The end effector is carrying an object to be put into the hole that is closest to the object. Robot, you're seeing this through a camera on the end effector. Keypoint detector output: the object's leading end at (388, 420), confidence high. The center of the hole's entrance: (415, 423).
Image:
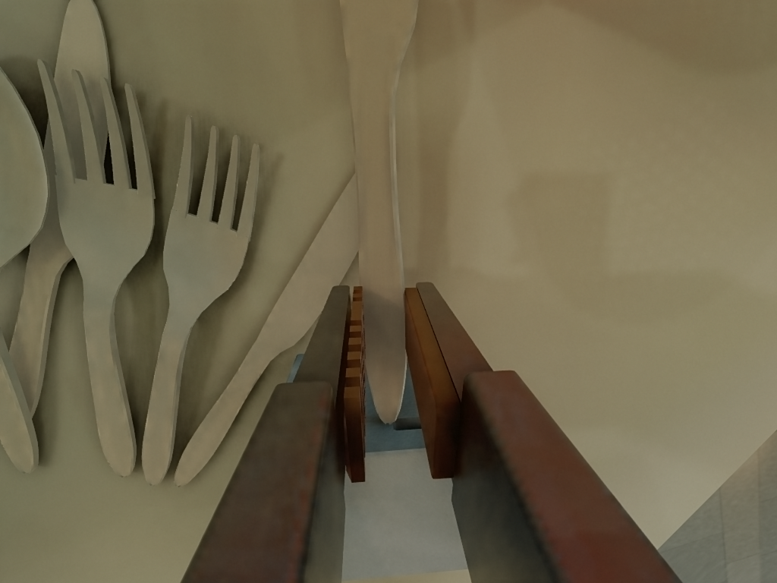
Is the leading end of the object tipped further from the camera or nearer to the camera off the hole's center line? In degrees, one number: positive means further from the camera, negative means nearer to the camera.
0
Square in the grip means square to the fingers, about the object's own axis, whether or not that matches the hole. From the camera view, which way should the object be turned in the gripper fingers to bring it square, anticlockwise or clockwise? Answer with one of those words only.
anticlockwise
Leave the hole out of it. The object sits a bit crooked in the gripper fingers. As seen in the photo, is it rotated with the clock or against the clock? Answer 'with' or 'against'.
with
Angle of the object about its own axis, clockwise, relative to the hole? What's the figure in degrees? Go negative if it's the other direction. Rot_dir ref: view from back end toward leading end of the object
19
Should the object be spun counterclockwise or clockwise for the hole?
Counterclockwise
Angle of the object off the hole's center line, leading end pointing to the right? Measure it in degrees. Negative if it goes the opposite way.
1
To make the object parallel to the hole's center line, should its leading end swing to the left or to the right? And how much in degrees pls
left, 1°
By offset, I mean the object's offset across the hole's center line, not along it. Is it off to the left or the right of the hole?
left
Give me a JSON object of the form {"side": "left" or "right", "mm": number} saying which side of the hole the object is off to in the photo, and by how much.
{"side": "left", "mm": 7.3}
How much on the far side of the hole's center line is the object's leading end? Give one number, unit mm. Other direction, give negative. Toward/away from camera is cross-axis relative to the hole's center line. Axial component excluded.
0.3
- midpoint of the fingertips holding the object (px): (383, 313)
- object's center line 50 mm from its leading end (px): (379, 237)
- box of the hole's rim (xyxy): [392, 415, 440, 430]
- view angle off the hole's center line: 47°
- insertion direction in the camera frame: [0.03, 0.94, 0.34]
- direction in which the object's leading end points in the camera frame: [0.04, 0.94, 0.34]
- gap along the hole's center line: 0.6 mm
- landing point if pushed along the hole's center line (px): (389, 422)
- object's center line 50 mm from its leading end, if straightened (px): (381, 238)
